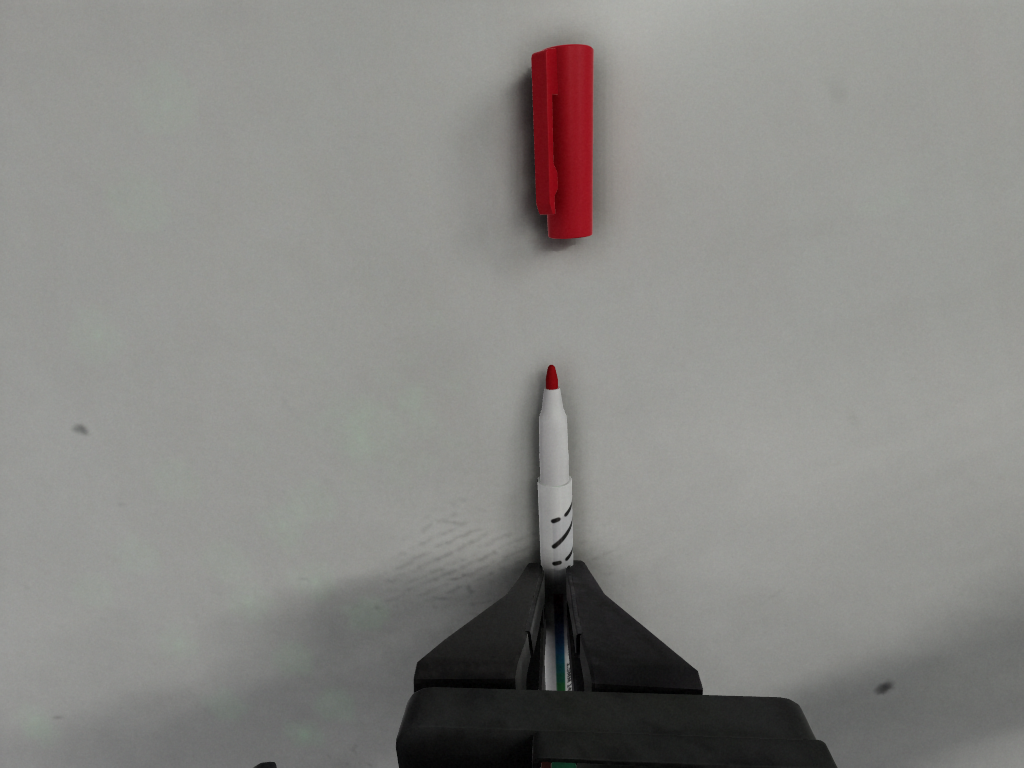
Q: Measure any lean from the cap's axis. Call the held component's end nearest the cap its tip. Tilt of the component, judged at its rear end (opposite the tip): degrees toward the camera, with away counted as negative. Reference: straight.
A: 2°
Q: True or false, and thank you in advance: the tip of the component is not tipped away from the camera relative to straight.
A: False
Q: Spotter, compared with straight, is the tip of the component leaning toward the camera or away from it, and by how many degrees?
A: Away from the camera, 2°
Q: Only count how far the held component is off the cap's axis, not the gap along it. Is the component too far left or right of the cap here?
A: left
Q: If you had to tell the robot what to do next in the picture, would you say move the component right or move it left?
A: I'd say move it right.
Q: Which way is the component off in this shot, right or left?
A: It's off to the left.
